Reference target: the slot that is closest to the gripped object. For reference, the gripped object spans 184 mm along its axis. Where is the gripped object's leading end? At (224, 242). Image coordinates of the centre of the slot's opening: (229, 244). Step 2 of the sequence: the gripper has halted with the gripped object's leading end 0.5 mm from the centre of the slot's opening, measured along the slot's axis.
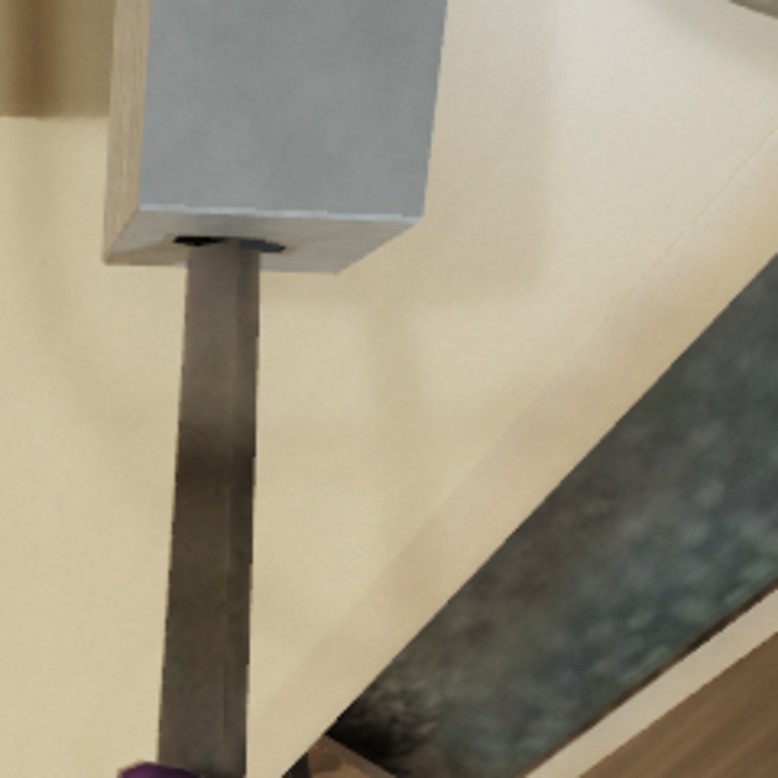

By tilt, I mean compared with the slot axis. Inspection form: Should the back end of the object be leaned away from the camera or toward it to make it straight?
The back end should be leaned 5° away from the camera.
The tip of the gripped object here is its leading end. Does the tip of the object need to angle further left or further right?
Further right
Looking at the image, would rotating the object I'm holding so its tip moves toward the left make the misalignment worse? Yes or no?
Yes
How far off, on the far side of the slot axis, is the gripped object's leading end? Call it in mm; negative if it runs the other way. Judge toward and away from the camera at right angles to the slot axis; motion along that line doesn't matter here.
-3.9
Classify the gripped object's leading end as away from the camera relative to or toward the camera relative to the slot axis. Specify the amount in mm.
3.9 mm toward
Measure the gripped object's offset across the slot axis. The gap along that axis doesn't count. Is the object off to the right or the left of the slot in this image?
The left
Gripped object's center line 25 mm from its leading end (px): (216, 453)
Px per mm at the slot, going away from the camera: 1.8
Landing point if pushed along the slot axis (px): (225, 237)
